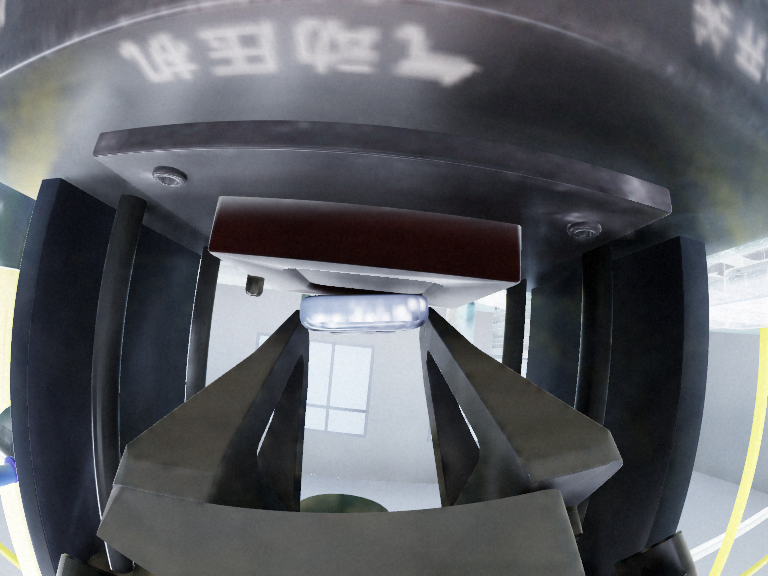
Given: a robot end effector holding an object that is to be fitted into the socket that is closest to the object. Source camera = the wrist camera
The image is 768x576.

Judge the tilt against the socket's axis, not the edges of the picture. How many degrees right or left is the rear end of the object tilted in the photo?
7° right.
